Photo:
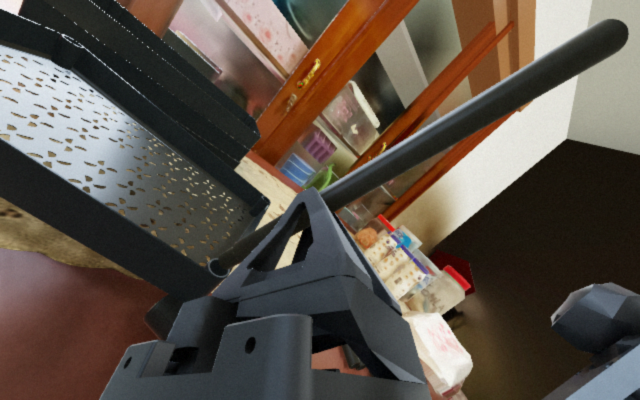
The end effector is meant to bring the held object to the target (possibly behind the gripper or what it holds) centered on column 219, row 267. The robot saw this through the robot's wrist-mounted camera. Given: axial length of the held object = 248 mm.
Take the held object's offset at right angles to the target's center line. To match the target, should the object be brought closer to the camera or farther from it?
Closer

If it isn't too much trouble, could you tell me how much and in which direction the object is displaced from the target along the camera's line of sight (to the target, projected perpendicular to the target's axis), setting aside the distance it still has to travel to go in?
5 mm away from the camera

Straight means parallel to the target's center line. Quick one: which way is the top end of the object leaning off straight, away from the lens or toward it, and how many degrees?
Toward the lens, 6°

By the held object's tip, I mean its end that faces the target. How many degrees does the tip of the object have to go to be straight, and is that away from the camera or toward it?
6°, toward the camera

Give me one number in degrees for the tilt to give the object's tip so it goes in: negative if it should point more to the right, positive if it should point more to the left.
-13°
